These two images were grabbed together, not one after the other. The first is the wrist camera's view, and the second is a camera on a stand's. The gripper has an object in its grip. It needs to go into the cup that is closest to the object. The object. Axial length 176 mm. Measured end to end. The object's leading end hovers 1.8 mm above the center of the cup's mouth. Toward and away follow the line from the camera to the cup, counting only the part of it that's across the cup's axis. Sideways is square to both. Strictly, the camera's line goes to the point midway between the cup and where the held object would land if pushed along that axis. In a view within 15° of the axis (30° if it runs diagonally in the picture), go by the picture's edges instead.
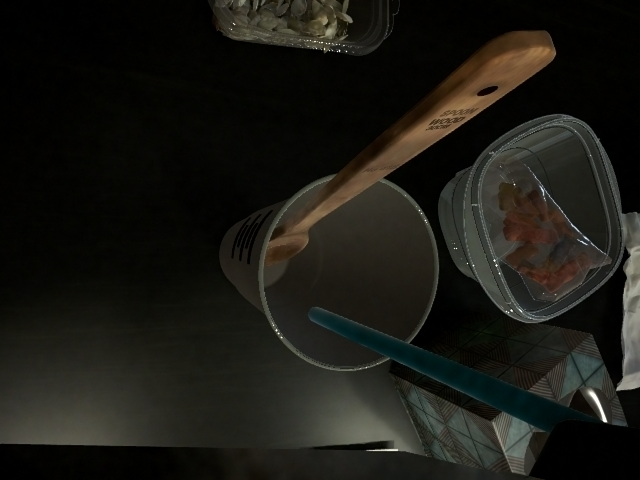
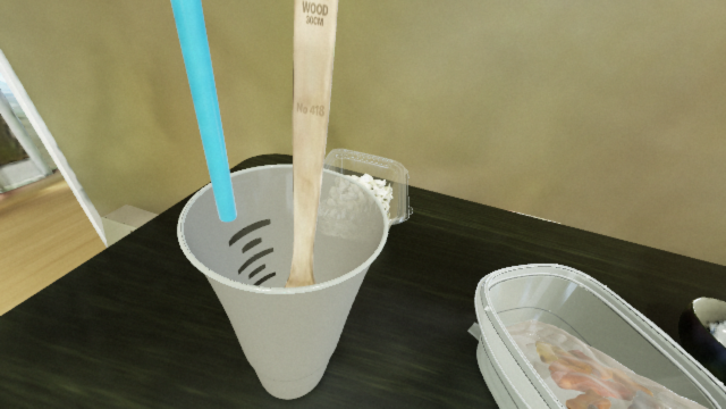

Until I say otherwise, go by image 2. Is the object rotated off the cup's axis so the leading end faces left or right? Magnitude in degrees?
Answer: 0°

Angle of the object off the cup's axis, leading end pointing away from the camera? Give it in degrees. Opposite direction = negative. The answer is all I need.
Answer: 1

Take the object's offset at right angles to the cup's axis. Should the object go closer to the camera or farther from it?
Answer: Farther
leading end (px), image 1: x=314, y=313
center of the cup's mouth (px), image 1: x=356, y=272
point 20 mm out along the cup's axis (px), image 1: x=377, y=276
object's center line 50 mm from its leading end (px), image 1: x=367, y=337
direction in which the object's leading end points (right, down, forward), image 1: [-0.41, -0.04, 0.91]
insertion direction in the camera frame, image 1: [-0.40, -0.03, 0.91]
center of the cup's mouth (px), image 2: x=293, y=208
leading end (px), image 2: x=228, y=217
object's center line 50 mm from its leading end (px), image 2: x=206, y=102
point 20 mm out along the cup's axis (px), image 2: x=293, y=174
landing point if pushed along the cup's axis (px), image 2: x=229, y=221
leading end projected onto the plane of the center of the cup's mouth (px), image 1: x=313, y=313

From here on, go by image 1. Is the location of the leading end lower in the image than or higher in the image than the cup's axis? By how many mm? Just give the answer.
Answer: lower, 24.5 mm

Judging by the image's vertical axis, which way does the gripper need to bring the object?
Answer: Up

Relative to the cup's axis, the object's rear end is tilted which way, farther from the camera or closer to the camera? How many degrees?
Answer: farther, 1°

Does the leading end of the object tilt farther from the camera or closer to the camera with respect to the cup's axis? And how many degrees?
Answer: closer, 1°
